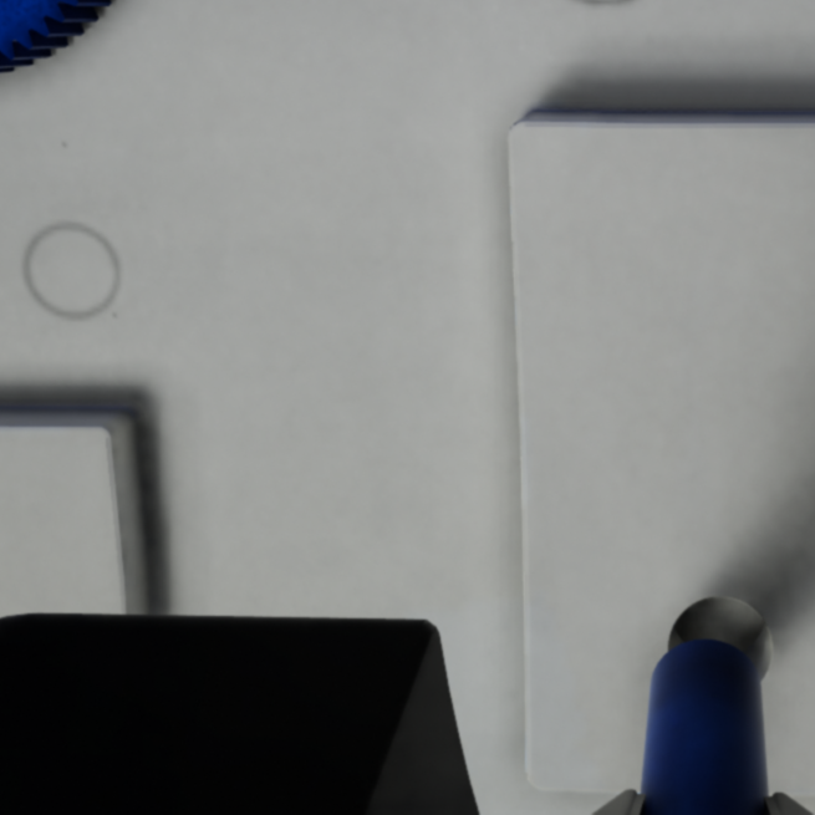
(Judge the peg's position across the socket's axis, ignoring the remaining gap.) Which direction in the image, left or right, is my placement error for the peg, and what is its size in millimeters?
Left, 1.8 mm
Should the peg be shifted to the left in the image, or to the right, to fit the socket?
It should be shifted to the right.
